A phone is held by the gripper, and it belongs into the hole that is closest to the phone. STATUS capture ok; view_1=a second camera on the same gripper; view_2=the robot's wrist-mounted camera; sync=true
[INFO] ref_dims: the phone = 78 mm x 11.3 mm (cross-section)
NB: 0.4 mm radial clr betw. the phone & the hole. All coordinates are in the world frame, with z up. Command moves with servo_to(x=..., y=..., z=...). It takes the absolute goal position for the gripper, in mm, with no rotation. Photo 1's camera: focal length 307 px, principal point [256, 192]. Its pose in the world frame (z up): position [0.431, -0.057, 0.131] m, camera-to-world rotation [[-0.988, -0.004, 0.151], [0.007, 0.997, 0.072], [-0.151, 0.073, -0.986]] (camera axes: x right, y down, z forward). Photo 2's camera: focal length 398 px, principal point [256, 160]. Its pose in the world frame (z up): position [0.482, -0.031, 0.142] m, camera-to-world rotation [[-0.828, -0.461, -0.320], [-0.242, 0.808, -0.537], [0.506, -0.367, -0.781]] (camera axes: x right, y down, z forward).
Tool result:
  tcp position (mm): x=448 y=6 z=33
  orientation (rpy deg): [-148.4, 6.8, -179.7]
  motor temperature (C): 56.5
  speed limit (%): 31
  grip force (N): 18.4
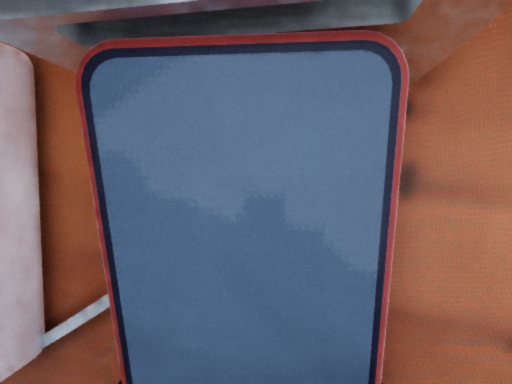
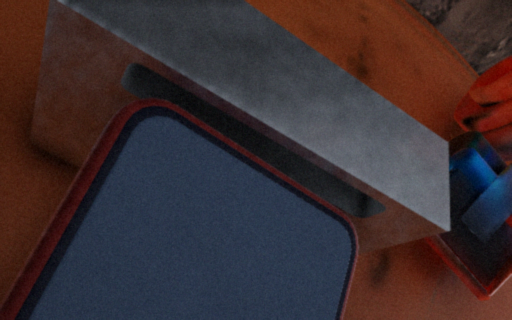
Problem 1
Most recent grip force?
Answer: 18.4 N
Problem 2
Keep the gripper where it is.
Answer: servo_to(x=448, y=6, z=33)
